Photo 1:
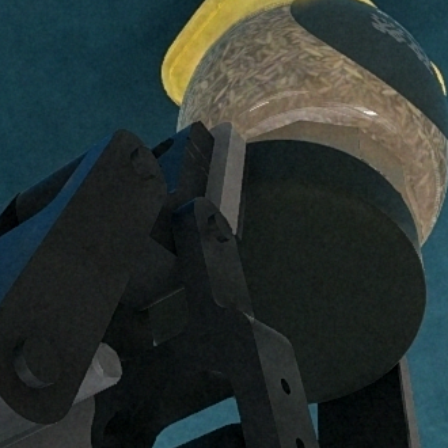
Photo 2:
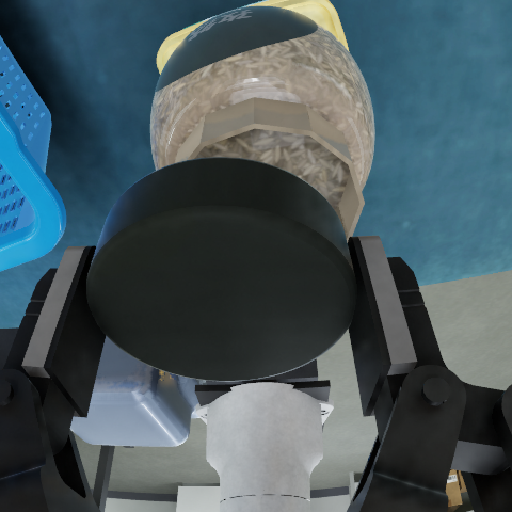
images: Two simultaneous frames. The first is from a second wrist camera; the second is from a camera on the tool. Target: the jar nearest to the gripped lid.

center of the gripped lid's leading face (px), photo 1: x=283, y=255
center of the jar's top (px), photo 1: x=312, y=247
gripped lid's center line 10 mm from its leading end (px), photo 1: x=282, y=281
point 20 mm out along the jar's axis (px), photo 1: x=312, y=294
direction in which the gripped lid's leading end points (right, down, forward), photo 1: [0.05, -0.62, 0.79]
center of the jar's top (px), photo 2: x=266, y=211
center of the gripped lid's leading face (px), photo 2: x=223, y=257
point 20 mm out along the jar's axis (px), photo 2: x=268, y=262
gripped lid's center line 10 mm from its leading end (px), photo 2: x=222, y=286
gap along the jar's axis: 17 mm
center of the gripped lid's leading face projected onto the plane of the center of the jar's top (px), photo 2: x=226, y=215
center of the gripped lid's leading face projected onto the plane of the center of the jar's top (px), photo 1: x=285, y=217

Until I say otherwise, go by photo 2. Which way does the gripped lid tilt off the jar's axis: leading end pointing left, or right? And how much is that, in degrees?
0.9° left

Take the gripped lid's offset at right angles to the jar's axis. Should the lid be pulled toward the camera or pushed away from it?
pulled

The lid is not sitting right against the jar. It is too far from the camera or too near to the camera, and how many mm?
Too far from the camera, by 2 mm.
